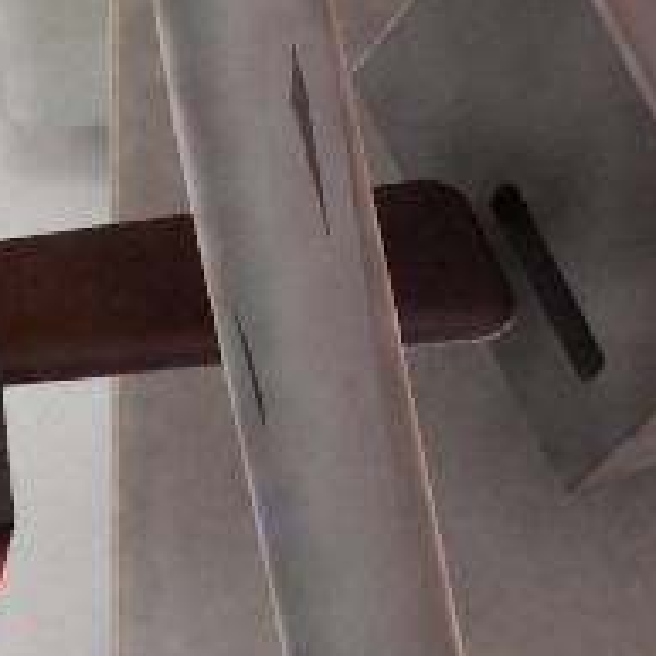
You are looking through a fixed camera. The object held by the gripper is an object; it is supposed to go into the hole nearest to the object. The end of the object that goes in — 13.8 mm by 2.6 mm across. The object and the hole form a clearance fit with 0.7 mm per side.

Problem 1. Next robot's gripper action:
Swing the object's back end 10° down in the image and 6° towards the camera, pivoting on its leading end. Turn it 16° clockwise, as seen from its back end. Shift the object 3.0 mm down in the image and 1.6 mm towards the camera. Then slide it straight in.
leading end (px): (491, 253)
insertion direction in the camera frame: [0.82, -0.29, 0.49]
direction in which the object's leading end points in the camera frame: [0.91, -0.14, 0.39]
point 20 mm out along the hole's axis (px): (311, 359)
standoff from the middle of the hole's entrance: 2.6 mm
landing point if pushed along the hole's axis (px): (521, 243)
